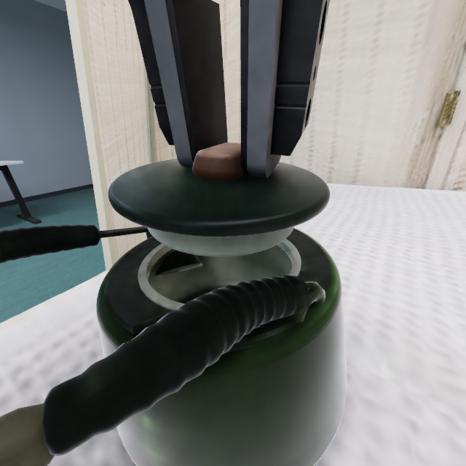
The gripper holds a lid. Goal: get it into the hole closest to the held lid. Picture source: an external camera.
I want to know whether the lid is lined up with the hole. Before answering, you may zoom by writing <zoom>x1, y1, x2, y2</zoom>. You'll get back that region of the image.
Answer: <zoom>90, 90, 380, 380</zoom>
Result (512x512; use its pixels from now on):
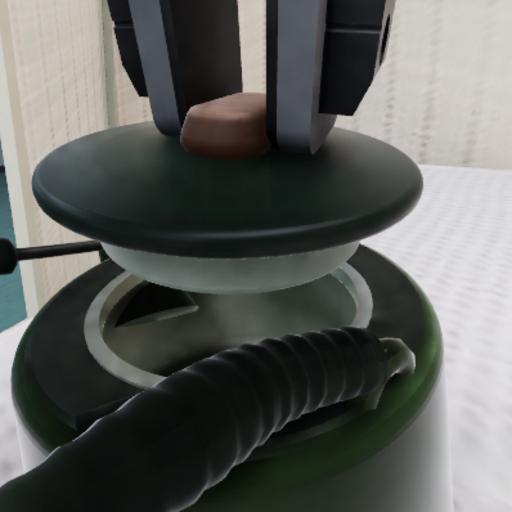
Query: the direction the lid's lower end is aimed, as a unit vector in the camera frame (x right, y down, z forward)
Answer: [-0.02, 0.86, 0.51]
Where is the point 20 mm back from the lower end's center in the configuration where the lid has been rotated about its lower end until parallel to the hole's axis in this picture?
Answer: (222, 109)
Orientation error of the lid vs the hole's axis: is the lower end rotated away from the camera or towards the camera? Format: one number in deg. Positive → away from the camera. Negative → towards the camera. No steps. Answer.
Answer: +6
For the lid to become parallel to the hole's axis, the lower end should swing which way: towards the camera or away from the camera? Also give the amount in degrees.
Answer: Towards, 6°
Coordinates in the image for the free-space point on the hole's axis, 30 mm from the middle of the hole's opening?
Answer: (215, 149)
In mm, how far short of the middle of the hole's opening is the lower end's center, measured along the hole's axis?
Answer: 17.0 mm
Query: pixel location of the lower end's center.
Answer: (232, 222)
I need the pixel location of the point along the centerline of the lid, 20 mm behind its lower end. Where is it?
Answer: (231, 110)
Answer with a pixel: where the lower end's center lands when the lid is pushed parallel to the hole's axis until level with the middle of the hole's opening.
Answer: (239, 299)
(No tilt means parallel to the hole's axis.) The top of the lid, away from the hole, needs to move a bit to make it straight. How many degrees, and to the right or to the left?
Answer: 4° to the left
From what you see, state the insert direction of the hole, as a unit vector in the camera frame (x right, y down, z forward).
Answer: [0.06, 0.91, 0.41]
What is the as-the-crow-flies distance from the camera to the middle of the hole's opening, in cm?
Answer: 8.3 cm
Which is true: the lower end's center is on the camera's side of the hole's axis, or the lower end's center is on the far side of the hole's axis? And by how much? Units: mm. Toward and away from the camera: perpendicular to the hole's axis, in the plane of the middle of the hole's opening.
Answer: Camera's side, 4.2 mm
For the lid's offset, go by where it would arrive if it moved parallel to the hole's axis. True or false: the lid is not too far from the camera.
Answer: True
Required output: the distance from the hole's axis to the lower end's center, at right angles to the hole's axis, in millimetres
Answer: 4.7 mm
